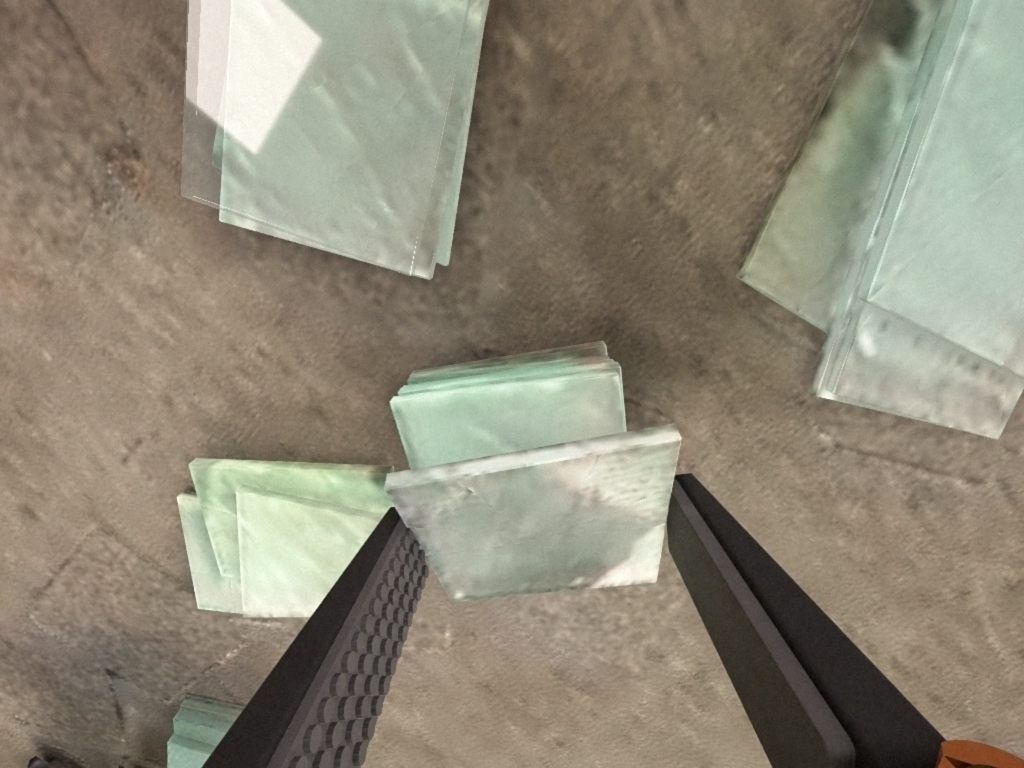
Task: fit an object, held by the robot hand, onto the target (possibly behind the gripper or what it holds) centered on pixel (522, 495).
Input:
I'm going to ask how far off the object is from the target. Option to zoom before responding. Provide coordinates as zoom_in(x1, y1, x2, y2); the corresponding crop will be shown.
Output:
zoom_in(240, 208, 800, 768)
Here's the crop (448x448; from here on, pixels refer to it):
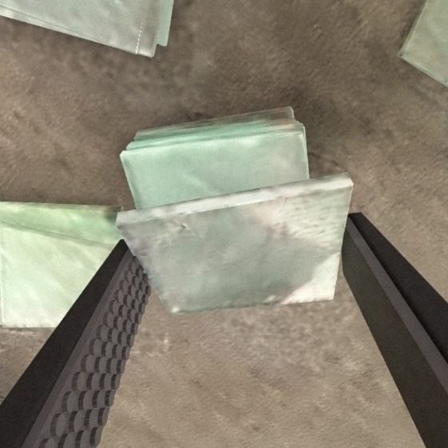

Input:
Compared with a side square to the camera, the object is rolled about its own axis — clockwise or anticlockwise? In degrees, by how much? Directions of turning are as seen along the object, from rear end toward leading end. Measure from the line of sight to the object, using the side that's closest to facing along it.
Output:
4° anticlockwise

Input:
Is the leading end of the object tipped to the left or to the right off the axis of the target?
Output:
left

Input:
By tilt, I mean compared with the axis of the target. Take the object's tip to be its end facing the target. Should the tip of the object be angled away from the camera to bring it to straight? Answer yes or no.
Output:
yes

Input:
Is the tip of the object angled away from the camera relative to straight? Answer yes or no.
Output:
no
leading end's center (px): (240, 254)
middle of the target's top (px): (225, 230)
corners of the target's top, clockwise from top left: (118, 155), (304, 128), (317, 294), (163, 310)
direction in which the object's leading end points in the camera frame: [-0.03, -0.66, 0.75]
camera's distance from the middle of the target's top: 13.3 cm
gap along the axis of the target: 13 mm
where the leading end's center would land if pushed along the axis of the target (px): (238, 230)
